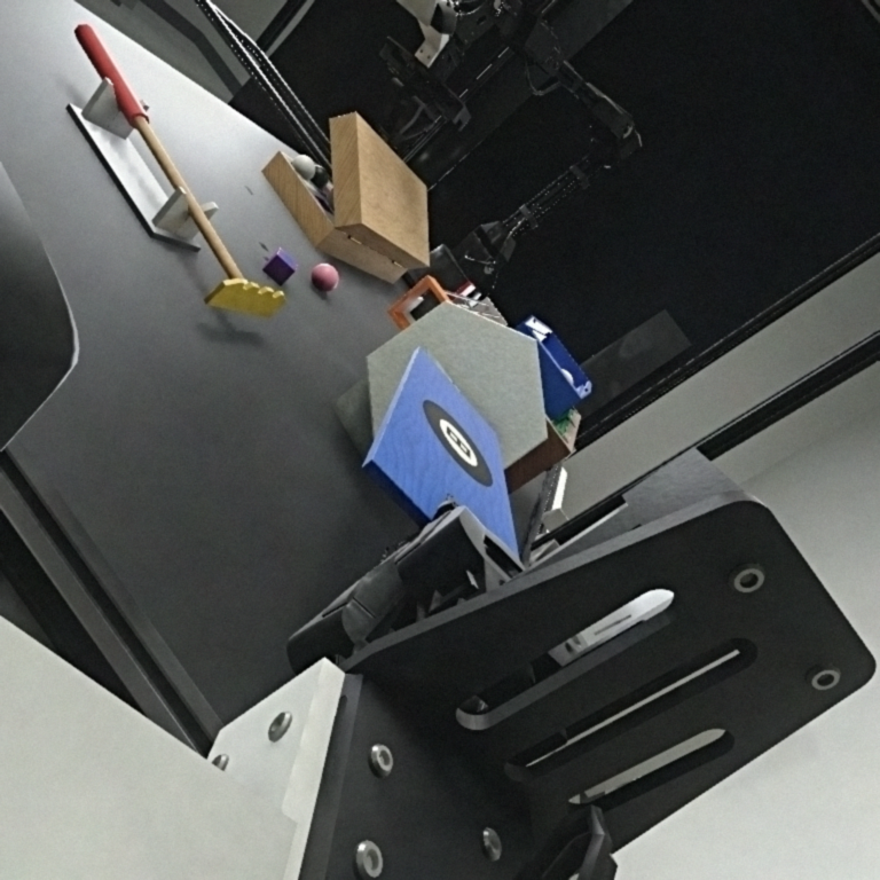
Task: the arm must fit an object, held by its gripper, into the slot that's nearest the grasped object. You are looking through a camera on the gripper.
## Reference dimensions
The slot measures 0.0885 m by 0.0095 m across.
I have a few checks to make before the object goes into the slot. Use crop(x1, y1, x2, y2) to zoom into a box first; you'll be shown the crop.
crop(320, 120, 760, 560)
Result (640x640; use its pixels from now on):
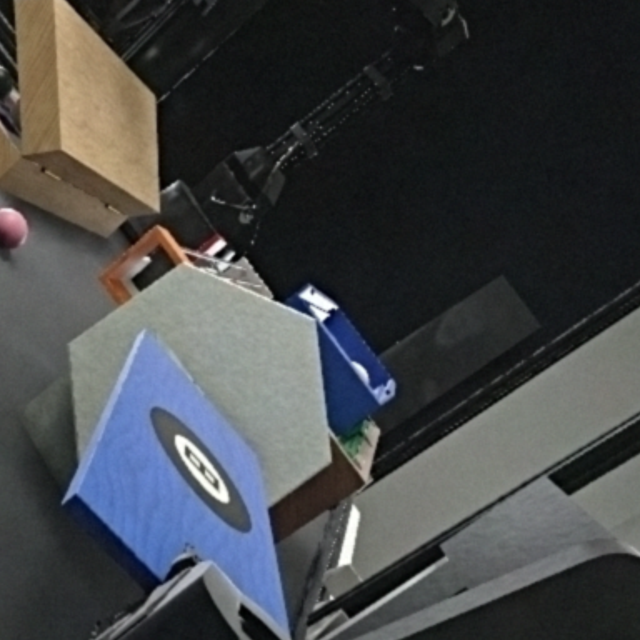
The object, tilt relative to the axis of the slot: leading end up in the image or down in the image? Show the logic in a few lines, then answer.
Leading end at (199, 398)
50 mm back along its center line: (198, 431)
If it were straight, that would be at (202, 380)
The difference has a component of 49.5 px down in the image
At about 2.39 px/mm, that's 49.5 / 2.39 = 20.7 mm
Its rear end leans asin(20.7 / 50) = 24° that way, so its leading end points up in the image
=> up
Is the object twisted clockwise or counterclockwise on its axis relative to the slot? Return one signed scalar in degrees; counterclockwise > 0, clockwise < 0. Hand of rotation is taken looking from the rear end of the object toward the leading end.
+4
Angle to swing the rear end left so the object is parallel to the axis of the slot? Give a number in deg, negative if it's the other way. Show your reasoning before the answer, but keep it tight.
Leading end at (199, 398)
50 mm back along its center line: (198, 431)
If it were straight, that would be at (202, 380)
The difference has a component of 3.7 px left
At about 2.41 px/mm, that's 3.7 / 2.41 = 1.5 mm
Its rear end leans asin(1.5 / 50) = 2° that way, so its leading end points right
=> -2
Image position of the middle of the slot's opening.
(198, 402)
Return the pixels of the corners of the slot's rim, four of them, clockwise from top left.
(139, 338), (154, 327), (258, 468), (242, 479)
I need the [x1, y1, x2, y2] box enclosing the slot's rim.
[139, 327, 258, 479]
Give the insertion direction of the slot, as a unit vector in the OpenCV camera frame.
[0.01, 0.06, 1.00]
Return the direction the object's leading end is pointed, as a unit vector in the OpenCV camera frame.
[0.04, -0.36, 0.93]
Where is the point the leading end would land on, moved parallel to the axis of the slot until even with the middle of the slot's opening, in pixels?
(199, 403)
